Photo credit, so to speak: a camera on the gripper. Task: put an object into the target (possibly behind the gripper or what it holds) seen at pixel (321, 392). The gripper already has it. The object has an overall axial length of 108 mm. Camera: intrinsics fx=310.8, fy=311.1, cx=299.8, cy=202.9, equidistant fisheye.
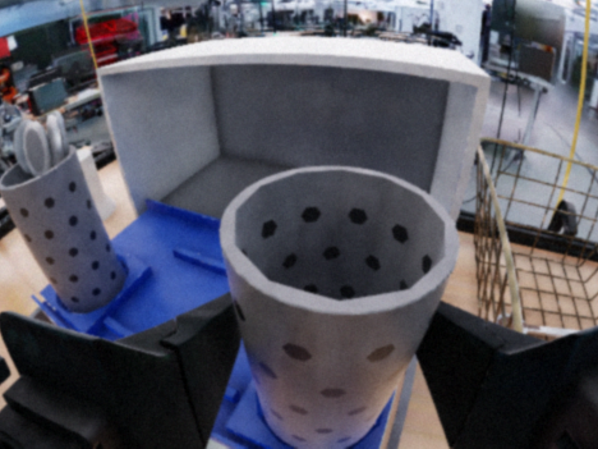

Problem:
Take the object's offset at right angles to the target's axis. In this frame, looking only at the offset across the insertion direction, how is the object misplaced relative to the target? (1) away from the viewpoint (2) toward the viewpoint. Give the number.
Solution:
2

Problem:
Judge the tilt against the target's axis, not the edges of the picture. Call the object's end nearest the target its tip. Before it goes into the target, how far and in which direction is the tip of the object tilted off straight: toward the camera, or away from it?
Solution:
2° toward the camera

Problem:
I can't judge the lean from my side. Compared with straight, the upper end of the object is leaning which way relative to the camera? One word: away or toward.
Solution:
away
